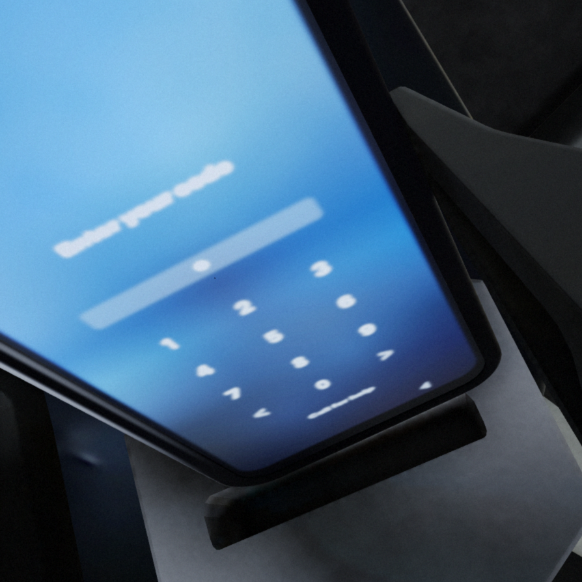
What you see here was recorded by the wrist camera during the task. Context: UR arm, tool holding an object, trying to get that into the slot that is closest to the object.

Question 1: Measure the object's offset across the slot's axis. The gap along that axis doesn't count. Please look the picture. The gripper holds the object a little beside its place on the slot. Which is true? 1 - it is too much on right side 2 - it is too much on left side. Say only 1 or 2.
1
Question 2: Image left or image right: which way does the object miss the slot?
Image right
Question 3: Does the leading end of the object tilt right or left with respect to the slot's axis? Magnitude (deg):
10 degrees right
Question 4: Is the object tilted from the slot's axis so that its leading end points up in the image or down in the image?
down
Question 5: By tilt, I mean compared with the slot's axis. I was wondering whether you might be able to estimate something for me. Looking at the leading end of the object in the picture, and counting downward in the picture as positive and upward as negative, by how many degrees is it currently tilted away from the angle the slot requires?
+11°
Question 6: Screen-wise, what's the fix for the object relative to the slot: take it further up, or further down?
Take it further down on the screen.
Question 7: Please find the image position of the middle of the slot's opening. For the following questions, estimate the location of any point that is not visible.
(341, 468)
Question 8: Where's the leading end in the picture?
(367, 420)
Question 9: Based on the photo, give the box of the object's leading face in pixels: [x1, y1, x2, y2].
[257, 353, 486, 487]
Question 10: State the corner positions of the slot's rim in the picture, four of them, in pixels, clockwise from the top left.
(199, 500), (466, 385), (490, 435), (213, 552)
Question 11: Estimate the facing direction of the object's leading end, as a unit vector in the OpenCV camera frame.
[0.37, 0.52, 0.77]
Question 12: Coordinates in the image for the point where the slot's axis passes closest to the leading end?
(331, 464)
